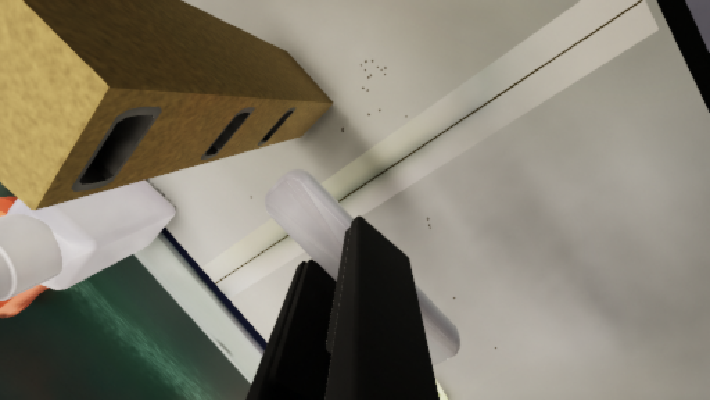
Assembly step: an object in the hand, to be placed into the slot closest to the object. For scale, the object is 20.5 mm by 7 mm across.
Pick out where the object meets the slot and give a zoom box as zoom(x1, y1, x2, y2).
zoom(160, 10, 400, 250)
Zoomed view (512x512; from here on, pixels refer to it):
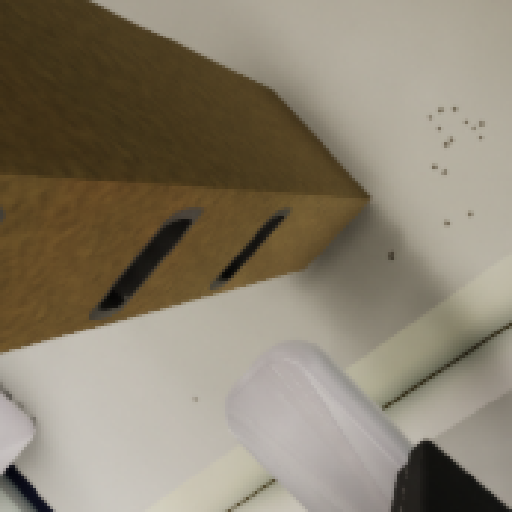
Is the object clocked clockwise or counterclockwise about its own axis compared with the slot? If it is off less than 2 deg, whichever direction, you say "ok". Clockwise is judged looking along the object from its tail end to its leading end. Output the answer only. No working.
counterclockwise
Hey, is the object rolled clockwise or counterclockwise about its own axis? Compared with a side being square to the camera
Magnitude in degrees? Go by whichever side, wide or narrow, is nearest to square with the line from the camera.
counterclockwise, 32 deg
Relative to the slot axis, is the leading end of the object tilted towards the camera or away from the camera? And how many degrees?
towards, 1 deg
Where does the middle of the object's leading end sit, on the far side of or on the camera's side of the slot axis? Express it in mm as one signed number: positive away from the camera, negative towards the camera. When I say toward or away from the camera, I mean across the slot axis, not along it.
-12
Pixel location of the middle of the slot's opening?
(144, 265)
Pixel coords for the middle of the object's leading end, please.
(250, 366)
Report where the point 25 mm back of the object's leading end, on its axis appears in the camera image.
(360, 480)
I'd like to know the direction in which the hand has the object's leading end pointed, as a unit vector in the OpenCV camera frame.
[-0.68, -0.72, -0.12]
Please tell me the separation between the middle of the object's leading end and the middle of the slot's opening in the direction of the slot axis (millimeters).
26 mm
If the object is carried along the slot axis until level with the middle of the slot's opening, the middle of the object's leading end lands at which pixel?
(129, 243)
